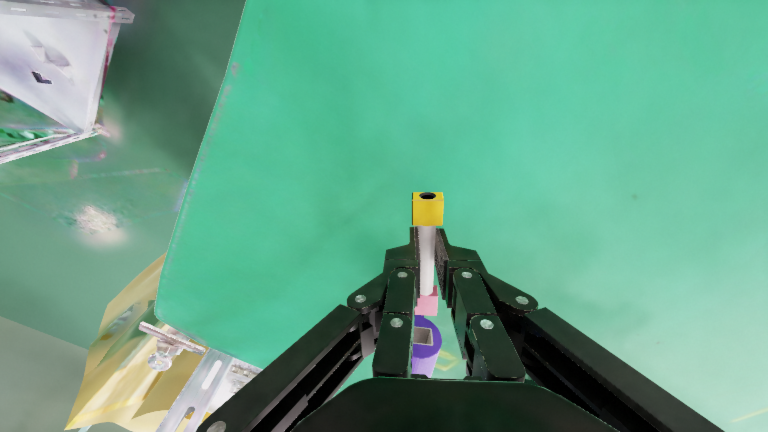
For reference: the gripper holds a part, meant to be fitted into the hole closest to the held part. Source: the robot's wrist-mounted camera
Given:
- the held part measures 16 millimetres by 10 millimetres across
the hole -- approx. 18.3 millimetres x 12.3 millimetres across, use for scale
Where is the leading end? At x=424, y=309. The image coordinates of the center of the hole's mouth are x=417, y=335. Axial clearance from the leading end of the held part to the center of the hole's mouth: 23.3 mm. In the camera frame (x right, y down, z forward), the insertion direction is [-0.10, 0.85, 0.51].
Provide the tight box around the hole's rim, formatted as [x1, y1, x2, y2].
[404, 326, 431, 344]
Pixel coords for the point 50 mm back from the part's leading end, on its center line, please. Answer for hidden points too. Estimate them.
x=426, y=248
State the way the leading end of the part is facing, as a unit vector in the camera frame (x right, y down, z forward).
[0.05, 0.87, 0.49]
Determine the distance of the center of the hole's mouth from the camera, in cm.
21.5 cm
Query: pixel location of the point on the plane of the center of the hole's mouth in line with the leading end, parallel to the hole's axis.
x=418, y=332
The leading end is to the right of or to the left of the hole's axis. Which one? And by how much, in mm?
0 mm
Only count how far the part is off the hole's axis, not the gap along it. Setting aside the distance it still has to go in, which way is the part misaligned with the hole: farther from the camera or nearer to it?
Farther
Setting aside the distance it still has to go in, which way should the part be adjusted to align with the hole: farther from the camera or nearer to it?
Nearer
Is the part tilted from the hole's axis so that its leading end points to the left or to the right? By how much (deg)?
Right, 9°
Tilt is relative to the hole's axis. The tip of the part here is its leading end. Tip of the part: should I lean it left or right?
Left.
